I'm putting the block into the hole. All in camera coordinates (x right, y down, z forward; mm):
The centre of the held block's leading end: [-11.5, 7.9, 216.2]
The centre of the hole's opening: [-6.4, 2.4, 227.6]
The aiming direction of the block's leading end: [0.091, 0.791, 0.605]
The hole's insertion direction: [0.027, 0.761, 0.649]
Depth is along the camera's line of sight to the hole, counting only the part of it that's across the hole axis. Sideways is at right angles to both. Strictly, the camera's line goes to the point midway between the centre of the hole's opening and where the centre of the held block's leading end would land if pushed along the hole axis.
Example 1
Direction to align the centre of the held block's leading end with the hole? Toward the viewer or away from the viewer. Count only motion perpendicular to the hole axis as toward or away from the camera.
Away

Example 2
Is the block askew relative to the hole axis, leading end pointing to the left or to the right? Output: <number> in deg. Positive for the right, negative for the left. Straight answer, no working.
3

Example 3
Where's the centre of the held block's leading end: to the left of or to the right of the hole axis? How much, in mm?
Left, 6.0 mm

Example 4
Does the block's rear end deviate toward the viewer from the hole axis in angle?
No
